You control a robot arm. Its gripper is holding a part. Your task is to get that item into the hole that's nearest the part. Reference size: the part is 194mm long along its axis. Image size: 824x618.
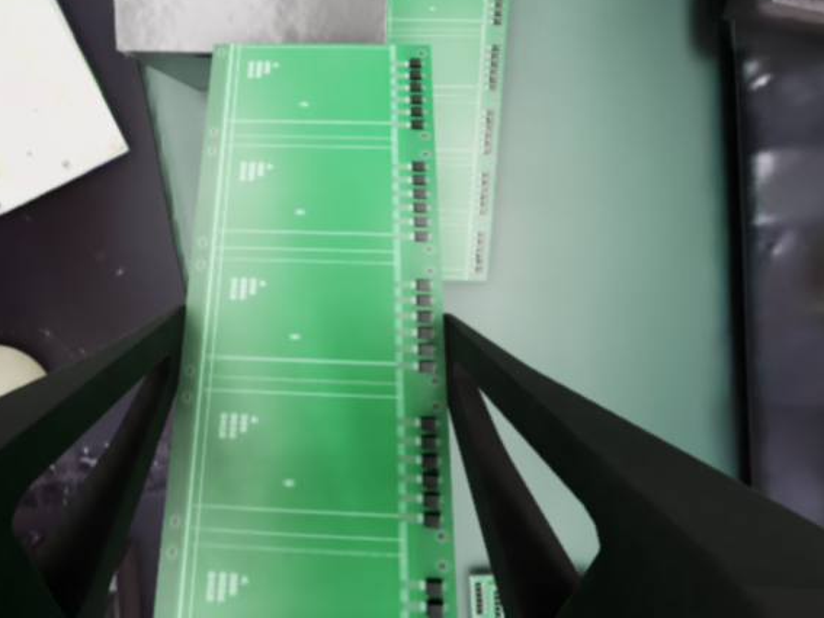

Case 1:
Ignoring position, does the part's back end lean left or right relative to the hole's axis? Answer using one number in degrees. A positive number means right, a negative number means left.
-2
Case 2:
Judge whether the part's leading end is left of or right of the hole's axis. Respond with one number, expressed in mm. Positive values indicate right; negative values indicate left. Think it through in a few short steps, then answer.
Leading end at (320, 45), hole at (250, 56)
Gap along the axis ≈ 1.1 mm
Pushed straight in, it lands at (321, 42)
Its miss has a component of 70.5 px right
Scale that way ≈ 2.51 px/mm
Offset = 70.5 / 2.51 = 28.1 mm
Final answer: 28.1
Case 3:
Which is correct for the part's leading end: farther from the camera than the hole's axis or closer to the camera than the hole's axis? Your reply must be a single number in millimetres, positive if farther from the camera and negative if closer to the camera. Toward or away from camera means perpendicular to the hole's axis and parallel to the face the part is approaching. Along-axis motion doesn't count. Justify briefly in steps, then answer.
Leading end at (320, 45), hole at (250, 56)
Gap along the axis ≈ 1.1 mm
Pushed straight in, it lands at (321, 42)
Its miss has a component of 18.3 px closer to the camera
Scale that way ≈ 0.78 px/mm
Offset = 18.3 / 0.78 = 23.5 mm
Final answer: -23.5
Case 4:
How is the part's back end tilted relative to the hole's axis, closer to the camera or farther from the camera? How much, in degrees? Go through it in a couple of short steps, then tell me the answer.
If it were straight, the part would be seen about 73° from end-on
It's seen about 54° from end-on
Its back end leans 73 - 54 = 19° closer to the camera, so its leading end points farther from the camera
Final answer: 19° closer
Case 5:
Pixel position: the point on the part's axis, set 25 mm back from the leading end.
(319, 107)
